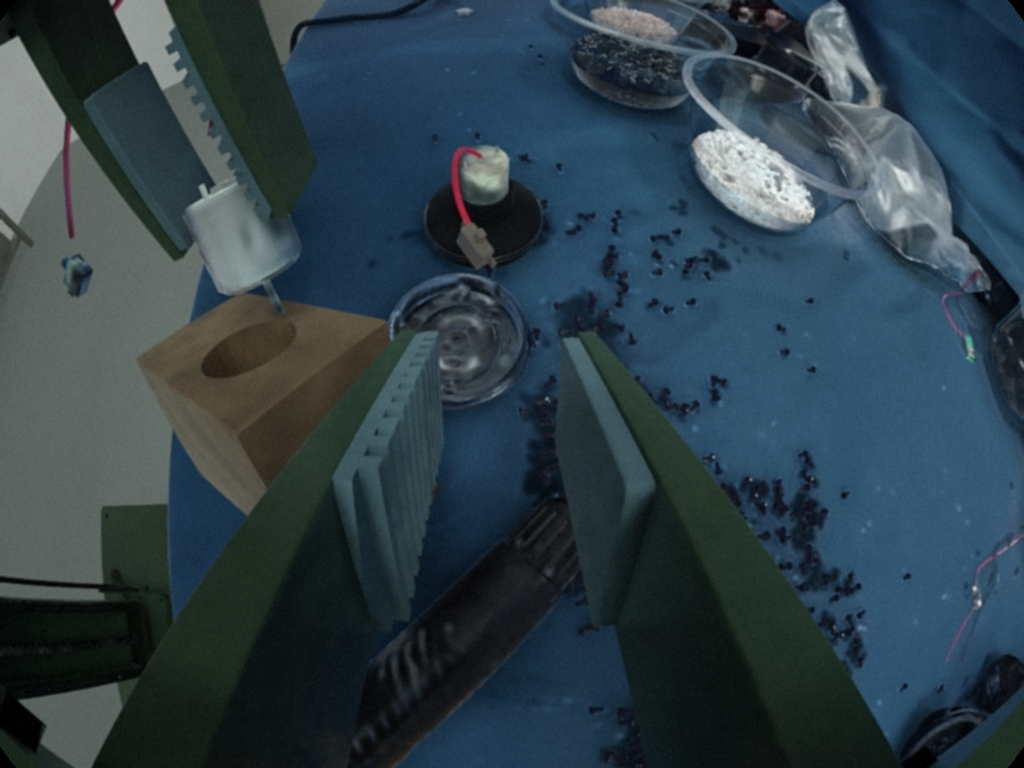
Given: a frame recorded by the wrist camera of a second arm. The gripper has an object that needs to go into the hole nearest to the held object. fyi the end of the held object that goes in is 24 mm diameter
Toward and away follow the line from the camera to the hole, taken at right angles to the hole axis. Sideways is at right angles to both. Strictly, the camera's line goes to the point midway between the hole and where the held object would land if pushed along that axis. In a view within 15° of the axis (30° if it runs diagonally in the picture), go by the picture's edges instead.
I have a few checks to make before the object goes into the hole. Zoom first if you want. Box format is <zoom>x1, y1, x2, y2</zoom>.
<zoom>50, 0, 520, 470</zoom>
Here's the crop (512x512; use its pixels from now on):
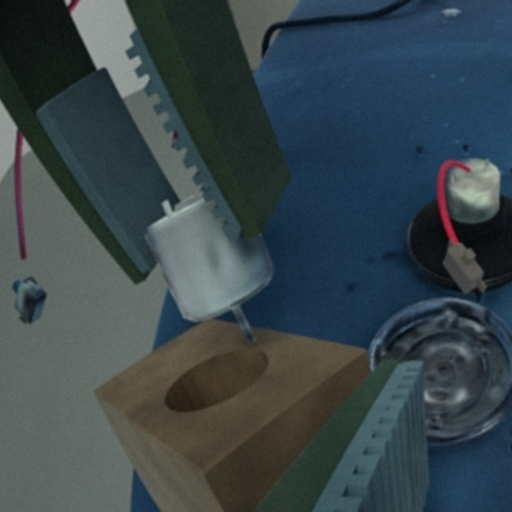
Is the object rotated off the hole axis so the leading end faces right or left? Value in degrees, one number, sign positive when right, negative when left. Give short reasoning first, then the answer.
Leading end at (252, 341)
50 mm back along its center line: (170, 147)
If it were straight, that would be at (201, 134)
The difference has a component of 33.4 px left
At about 4.64 px/mm, that's 33.4 / 4.64 = 7.2 mm
Its tail end leans asin(7.2 / 50) = 8° that way, so its leading end points right
So: 8
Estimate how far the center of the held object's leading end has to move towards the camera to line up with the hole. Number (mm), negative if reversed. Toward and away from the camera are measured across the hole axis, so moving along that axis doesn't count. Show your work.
Leading end at (252, 341), hole at (215, 377)
Gap along the axis ≈ 2.1 mm
Pushed straight in, it lands at (254, 349)
Its miss has a component of 11.6 px farther from the camera
Scale that way ≈ 1.58 px/mm
Offset = 11.6 / 1.58 = 7.3 mm
So: 7.3
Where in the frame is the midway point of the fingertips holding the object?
(209, 225)
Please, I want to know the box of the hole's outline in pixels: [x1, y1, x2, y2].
[164, 348, 268, 412]
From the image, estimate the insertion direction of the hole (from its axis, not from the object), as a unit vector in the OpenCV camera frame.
[0.05, 0.81, 0.59]
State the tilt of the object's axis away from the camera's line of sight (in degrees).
70
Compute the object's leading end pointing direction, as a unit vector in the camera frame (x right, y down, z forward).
[0.17, 0.75, 0.64]
